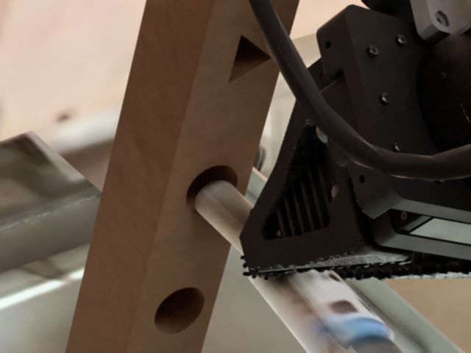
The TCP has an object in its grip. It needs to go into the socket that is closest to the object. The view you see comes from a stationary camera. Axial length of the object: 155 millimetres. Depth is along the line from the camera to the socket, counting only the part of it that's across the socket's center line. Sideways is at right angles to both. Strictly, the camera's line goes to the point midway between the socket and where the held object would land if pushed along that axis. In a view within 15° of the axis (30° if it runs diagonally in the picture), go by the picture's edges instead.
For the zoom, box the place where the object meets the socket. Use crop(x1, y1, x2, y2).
crop(170, 130, 280, 240)
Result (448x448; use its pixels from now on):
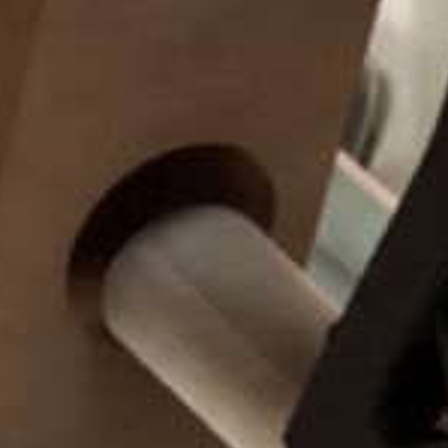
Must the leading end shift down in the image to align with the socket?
no
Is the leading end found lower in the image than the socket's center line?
yes
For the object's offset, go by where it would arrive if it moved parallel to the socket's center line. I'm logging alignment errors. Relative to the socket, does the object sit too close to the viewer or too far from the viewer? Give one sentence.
It sits too far from the viewer.
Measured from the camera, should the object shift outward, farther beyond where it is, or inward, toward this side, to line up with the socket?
Inward
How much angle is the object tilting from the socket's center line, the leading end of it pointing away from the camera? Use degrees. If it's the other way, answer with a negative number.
+6
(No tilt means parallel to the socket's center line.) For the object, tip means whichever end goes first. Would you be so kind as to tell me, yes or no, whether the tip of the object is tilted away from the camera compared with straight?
Yes
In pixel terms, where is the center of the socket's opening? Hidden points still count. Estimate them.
[171, 244]
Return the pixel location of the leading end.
[182, 276]
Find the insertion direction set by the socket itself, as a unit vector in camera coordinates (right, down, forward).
[-0.55, -0.49, 0.67]
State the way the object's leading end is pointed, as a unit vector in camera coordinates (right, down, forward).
[-0.45, -0.48, 0.75]
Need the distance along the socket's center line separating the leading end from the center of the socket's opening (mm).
2.8 mm
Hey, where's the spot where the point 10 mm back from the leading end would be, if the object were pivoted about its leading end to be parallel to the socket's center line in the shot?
[241, 331]
